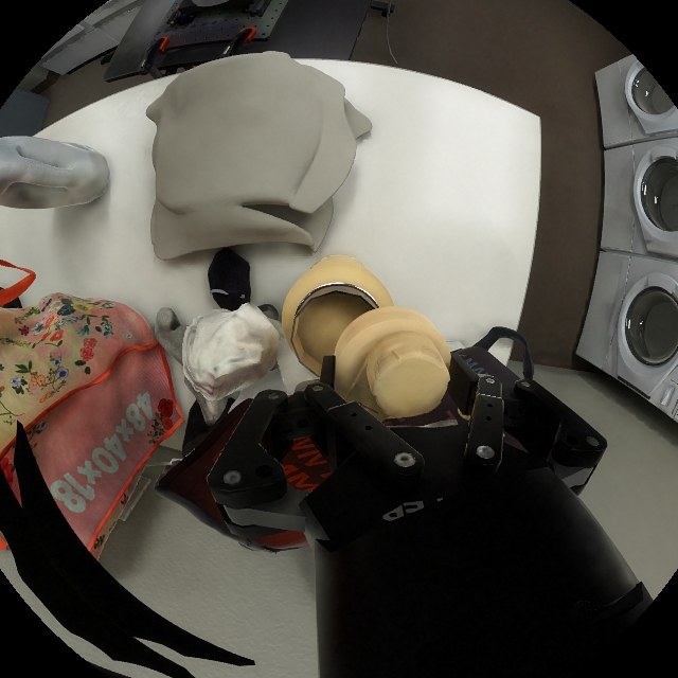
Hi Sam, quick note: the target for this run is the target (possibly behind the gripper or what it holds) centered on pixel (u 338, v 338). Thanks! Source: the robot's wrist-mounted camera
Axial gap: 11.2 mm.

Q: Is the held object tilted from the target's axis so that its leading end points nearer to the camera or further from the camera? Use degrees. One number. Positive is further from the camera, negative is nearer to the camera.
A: -9
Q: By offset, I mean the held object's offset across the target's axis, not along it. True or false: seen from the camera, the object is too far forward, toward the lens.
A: False
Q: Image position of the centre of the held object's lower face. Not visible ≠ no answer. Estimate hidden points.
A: x=388, y=357
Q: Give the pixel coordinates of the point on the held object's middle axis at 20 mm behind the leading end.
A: x=394, y=375
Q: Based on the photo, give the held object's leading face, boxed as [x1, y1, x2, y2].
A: [334, 305, 440, 399]
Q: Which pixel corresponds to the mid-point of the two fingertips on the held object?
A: x=390, y=364
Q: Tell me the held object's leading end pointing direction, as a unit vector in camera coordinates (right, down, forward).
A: [-0.02, -0.46, 0.89]
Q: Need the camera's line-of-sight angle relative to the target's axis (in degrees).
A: 19
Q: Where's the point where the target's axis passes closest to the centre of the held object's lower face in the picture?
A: x=338, y=344
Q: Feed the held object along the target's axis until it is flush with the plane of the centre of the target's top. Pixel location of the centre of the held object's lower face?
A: x=386, y=350
